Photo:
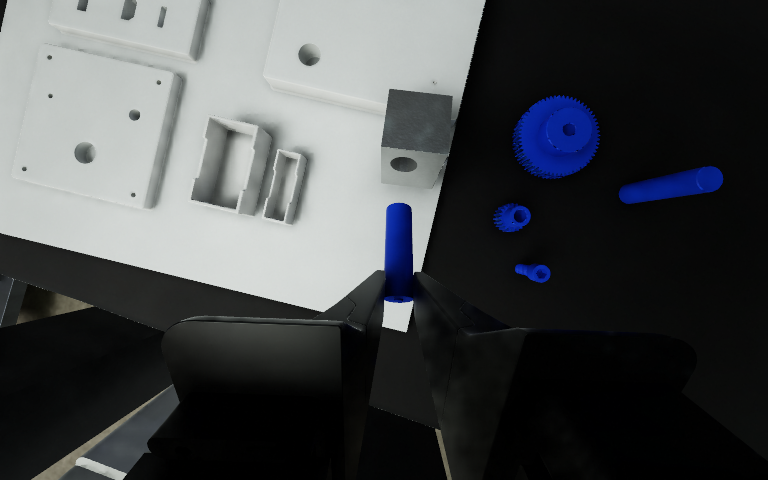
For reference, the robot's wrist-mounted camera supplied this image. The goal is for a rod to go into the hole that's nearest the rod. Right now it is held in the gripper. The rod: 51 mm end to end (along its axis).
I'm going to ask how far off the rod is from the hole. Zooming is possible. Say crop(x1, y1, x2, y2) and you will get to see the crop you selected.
crop(260, 100, 480, 320)
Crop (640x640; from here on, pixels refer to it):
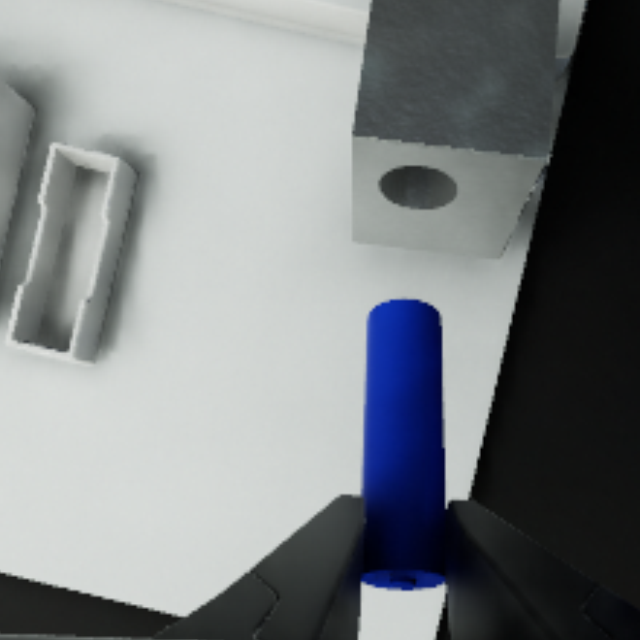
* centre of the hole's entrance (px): (418, 189)
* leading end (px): (404, 317)
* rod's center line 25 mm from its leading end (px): (403, 437)
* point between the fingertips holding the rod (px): (398, 528)
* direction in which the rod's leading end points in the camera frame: [0.03, -0.89, 0.45]
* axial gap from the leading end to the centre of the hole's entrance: 33.4 mm
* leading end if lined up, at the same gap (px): (400, 334)
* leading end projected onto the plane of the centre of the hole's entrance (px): (422, 162)
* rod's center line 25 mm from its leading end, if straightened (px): (389, 445)
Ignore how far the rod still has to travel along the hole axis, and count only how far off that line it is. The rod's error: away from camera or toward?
Toward the camera.
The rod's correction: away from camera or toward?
Away from the camera.
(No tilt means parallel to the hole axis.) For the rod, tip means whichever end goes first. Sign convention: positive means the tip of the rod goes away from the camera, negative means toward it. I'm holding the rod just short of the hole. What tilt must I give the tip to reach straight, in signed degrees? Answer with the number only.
-13.4
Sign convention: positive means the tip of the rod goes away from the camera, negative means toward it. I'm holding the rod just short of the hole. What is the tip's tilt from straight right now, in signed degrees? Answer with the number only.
13.4
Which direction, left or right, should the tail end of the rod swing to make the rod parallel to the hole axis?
left
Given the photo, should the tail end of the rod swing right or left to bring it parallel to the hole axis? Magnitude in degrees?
5.3° left
